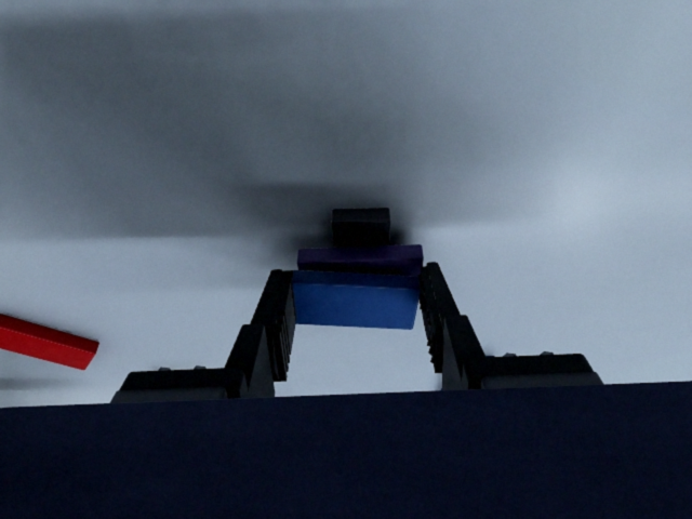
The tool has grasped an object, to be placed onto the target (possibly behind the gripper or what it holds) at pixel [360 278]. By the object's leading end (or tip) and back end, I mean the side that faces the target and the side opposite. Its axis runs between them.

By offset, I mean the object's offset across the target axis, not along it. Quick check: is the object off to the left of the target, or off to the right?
It's off to the left.
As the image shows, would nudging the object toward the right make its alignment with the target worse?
No
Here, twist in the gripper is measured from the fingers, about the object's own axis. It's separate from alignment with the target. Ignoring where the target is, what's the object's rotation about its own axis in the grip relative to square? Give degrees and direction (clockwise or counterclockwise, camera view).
7.5° clockwise
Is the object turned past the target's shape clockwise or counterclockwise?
clockwise
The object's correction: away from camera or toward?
Toward the camera.
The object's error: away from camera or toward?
Away from the camera.
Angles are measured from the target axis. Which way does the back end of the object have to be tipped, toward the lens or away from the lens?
Away from the lens
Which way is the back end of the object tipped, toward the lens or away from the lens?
Toward the lens
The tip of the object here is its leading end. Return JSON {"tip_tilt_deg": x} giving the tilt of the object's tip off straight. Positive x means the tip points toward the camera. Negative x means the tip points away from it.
{"tip_tilt_deg": -12.7}
